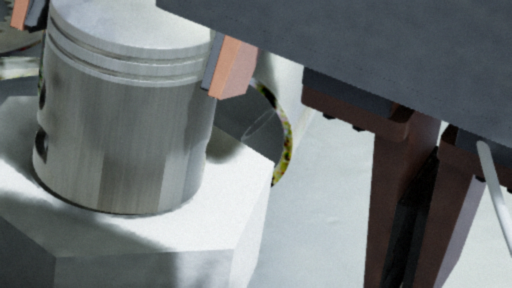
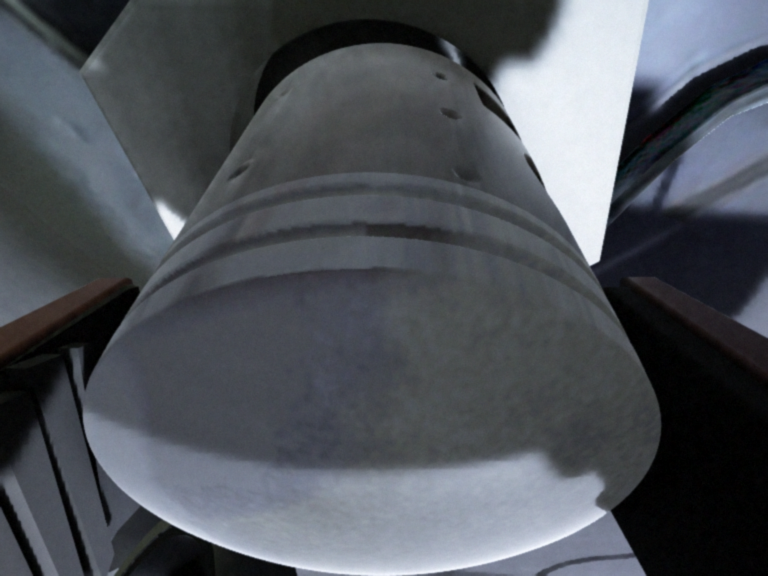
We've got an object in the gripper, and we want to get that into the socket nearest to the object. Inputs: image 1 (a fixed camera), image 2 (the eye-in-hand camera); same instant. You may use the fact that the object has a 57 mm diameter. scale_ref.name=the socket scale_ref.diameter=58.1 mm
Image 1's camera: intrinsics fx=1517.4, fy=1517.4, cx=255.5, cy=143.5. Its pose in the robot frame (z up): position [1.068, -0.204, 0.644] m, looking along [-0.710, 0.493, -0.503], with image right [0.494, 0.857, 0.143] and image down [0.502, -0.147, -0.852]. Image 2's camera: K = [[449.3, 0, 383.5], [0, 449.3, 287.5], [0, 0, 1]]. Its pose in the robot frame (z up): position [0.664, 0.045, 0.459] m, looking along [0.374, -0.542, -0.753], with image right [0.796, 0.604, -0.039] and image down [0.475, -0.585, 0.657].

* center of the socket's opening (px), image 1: (114, 166)
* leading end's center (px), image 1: (118, 166)
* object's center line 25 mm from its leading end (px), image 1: (127, 101)
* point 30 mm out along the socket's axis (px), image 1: (123, 88)
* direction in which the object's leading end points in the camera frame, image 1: [-0.17, 0.85, 0.50]
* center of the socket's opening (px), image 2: (371, 179)
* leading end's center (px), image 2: (382, 195)
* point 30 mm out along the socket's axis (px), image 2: (360, 270)
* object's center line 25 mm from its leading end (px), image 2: (379, 271)
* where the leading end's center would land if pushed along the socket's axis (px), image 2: (382, 190)
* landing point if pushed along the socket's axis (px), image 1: (117, 171)
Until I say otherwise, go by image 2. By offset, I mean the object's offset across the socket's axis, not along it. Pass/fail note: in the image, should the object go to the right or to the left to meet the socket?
To the left
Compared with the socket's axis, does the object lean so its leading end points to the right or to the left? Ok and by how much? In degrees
1° left
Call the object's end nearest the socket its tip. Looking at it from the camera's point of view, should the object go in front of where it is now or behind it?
front
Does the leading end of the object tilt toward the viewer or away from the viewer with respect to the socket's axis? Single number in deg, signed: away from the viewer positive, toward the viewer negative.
0
